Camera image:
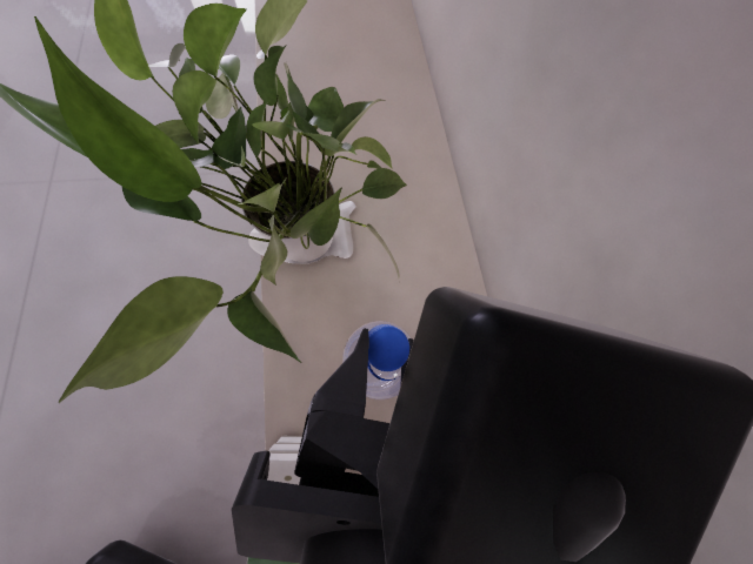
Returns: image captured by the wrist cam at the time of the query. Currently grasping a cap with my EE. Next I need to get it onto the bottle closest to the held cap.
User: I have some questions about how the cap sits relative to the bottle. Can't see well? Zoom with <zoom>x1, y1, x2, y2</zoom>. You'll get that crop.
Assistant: <zoom>320, 280, 440, 400</zoom>
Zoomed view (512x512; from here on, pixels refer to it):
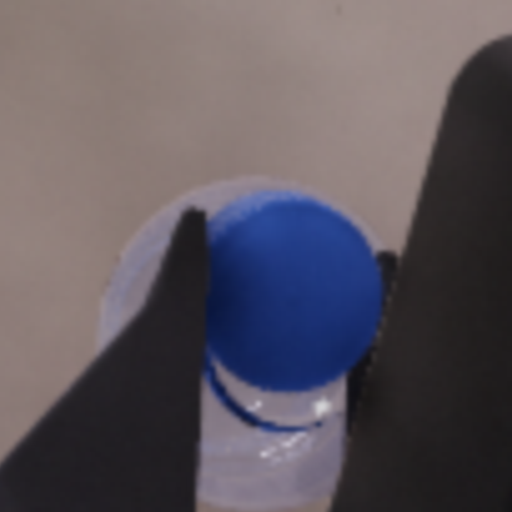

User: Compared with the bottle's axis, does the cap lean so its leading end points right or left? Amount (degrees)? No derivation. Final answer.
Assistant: left, 3°

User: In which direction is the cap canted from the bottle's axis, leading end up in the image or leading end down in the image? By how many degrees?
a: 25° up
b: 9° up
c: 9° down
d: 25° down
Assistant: b

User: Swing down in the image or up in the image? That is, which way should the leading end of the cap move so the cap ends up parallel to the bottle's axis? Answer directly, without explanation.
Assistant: down

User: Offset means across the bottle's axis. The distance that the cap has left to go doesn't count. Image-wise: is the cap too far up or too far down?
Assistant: Too far up

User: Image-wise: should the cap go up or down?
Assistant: Down

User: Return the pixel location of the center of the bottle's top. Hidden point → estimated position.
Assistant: (294, 342)

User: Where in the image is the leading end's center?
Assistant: (275, 284)

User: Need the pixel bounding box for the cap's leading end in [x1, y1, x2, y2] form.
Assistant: [182, 190, 366, 380]

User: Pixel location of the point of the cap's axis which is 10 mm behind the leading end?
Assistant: (288, 293)

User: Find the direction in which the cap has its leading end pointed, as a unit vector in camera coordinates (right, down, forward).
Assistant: [-0.16, 0.11, 0.98]

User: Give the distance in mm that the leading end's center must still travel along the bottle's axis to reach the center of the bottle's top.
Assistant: Unclear when looking along the axis: probably 1 to 21 mm. A look from the side would help.

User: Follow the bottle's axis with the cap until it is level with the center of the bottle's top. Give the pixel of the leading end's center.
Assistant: (270, 285)

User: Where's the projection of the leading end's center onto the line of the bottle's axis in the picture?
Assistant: (300, 343)

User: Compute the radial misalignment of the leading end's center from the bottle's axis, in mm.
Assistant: 9.7 mm
